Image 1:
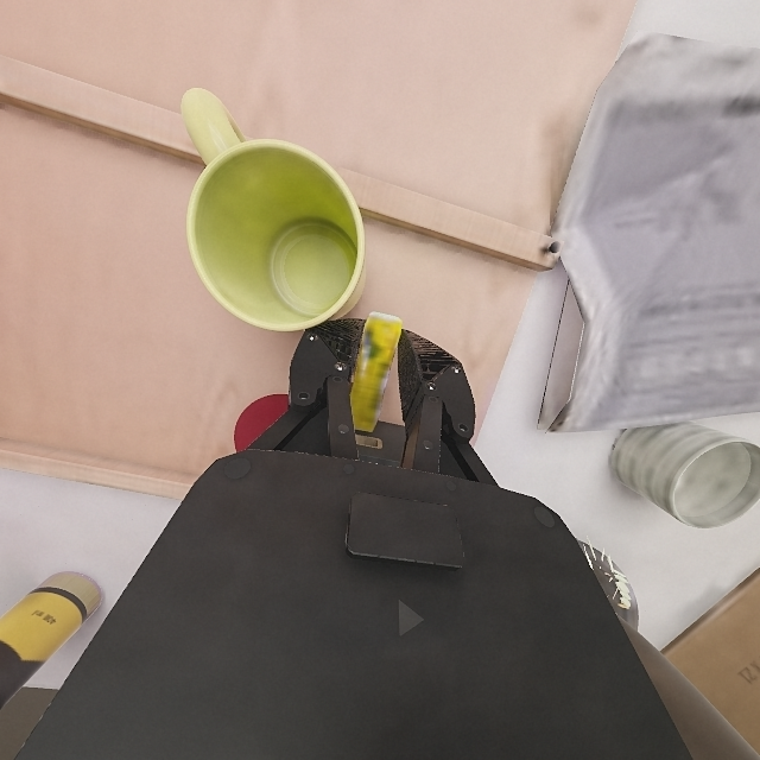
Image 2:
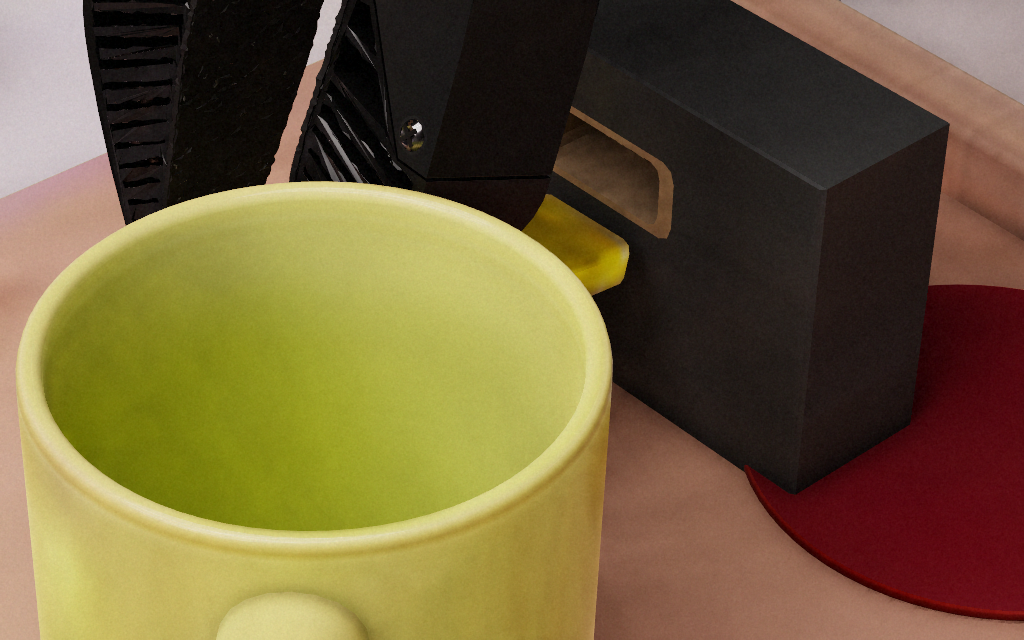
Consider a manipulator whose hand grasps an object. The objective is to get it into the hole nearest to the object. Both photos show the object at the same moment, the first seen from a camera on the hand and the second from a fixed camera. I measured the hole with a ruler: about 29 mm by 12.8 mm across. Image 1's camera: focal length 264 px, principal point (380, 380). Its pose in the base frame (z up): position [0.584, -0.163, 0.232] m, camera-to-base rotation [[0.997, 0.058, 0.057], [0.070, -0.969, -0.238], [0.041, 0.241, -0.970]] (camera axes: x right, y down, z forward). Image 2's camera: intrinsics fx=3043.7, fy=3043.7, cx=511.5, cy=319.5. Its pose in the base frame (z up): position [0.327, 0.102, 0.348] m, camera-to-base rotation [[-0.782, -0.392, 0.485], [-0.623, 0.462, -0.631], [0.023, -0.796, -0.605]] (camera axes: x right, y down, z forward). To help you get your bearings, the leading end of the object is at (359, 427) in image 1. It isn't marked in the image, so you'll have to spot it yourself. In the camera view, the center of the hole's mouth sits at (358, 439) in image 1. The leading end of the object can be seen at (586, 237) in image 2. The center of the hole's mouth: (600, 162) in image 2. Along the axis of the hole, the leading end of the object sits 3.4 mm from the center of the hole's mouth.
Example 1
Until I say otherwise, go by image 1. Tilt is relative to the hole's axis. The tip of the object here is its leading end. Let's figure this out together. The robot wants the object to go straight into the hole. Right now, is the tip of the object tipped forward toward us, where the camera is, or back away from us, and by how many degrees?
Back away from us, 15 degrees.
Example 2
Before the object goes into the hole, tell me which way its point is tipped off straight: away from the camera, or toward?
Away
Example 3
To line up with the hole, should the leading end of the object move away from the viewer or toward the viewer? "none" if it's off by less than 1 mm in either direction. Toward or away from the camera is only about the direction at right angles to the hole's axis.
toward
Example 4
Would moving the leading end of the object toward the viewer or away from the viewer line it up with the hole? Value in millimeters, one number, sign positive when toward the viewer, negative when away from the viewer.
+14.0
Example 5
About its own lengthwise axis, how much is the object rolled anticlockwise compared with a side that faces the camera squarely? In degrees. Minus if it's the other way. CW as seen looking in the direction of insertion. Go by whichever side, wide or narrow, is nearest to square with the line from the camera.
+4
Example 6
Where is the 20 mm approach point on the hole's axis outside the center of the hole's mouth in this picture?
(364, 415)
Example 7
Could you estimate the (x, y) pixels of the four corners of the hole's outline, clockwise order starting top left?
(340, 432), (377, 439), (378, 447), (338, 439)
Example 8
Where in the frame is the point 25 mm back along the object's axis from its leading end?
(365, 401)
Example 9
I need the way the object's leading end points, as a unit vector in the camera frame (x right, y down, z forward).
[-0.22, 0.85, 0.47]
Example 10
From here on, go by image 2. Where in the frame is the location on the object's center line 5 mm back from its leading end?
(566, 242)
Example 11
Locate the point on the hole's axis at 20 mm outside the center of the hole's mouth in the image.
(514, 205)
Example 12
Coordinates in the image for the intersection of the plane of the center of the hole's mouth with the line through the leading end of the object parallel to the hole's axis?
(600, 230)
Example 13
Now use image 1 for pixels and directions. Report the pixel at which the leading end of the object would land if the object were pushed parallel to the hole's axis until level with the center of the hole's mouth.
(358, 431)
